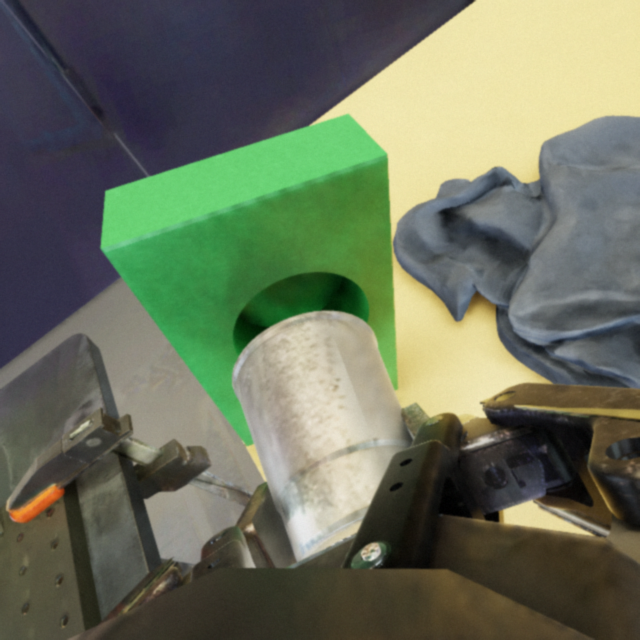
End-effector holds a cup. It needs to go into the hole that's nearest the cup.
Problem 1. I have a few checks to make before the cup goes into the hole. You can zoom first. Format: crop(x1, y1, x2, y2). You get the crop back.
crop(140, 180, 520, 560)
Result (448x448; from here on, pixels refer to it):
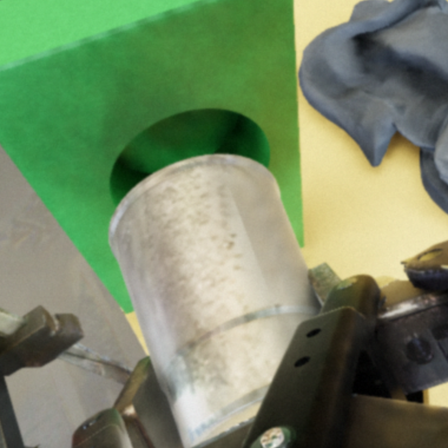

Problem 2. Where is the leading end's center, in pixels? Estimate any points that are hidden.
[197, 220]

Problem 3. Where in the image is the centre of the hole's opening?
[193, 176]

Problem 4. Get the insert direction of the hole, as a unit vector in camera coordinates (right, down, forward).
[-0.30, -0.69, 0.66]

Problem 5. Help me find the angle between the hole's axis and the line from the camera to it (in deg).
49.4°

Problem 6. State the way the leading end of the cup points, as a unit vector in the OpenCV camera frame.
[-0.31, -0.68, 0.66]

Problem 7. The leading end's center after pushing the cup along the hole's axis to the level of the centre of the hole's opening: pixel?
[180, 174]

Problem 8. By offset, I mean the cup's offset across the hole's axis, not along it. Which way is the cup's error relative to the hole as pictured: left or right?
Left

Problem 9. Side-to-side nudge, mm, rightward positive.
5 mm

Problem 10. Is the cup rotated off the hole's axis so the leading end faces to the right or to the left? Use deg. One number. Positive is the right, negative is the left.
-0.6

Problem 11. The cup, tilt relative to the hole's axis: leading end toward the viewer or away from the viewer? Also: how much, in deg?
Away, 0.7°

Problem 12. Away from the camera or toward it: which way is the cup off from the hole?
toward

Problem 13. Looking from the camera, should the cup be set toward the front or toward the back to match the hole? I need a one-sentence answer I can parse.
It should be set toward the back.

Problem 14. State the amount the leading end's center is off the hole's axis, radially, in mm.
6 mm
